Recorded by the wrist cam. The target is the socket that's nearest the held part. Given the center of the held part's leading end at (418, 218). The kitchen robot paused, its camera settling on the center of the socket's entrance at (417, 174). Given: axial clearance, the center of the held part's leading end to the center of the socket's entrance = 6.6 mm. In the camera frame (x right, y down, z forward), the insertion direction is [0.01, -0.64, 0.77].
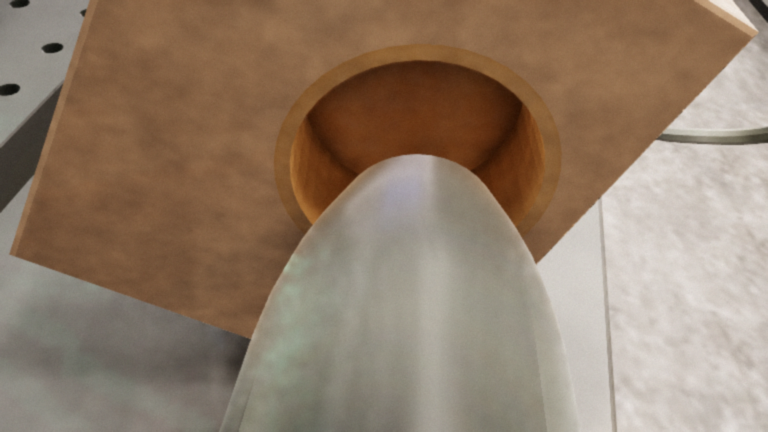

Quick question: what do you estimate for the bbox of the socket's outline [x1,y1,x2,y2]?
[290, 60, 545, 266]
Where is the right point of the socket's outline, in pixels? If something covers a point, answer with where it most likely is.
(545, 168)
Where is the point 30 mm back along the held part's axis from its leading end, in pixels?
(408, 348)
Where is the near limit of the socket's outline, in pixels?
(411, 60)
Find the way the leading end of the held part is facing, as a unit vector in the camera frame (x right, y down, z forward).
[0.08, -0.55, 0.83]
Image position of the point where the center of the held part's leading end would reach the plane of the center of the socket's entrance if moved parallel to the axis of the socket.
(417, 192)
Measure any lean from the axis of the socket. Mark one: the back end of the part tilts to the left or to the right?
left
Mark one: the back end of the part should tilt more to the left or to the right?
right
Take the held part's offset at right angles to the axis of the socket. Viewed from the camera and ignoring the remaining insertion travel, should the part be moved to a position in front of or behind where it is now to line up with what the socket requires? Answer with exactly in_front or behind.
in_front
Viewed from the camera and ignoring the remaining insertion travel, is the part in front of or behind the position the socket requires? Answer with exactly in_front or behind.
behind
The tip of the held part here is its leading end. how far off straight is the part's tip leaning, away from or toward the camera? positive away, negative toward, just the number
+7°
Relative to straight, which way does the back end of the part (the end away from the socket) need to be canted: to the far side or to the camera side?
Far side
